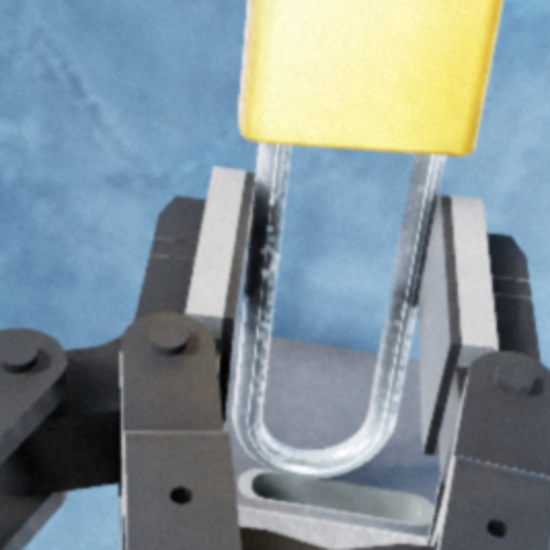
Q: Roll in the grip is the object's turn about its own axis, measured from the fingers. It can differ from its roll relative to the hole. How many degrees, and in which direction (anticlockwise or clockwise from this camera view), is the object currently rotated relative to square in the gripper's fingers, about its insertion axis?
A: 6.2°, anticlockwise

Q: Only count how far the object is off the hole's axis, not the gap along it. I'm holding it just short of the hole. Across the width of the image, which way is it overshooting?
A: To the left.

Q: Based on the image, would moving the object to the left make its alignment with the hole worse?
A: Yes

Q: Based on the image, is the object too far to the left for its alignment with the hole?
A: Yes

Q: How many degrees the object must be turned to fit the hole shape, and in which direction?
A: 11.4° clockwise

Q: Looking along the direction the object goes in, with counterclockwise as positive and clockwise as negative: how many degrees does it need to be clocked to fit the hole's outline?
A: -11.4°

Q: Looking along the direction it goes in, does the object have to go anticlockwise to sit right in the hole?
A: No

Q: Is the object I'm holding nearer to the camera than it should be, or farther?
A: It's farther than it should be.

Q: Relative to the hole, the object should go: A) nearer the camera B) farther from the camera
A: A
